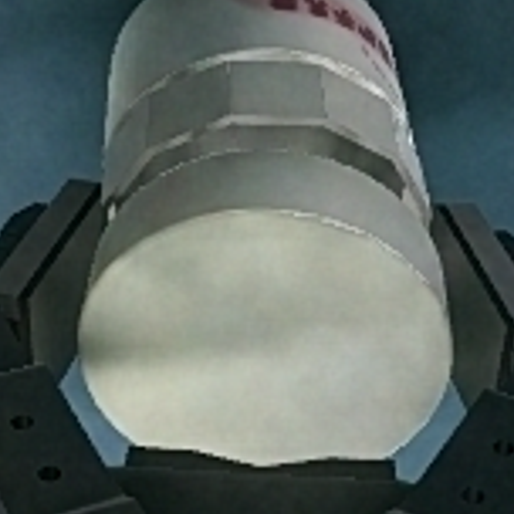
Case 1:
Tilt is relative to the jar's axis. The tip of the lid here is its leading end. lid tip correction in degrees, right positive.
-5
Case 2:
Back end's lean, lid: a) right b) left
b
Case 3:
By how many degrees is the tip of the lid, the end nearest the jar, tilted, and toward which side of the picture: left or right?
5° to the right
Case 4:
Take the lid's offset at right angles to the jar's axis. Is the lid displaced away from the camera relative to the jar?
Yes
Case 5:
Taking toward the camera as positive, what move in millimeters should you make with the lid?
4.4 mm
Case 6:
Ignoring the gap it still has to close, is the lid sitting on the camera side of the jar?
No
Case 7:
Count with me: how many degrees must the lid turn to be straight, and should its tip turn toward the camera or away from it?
9 degrees, toward the camera.
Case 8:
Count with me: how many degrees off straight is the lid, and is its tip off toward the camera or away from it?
9 degrees, away from the camera.
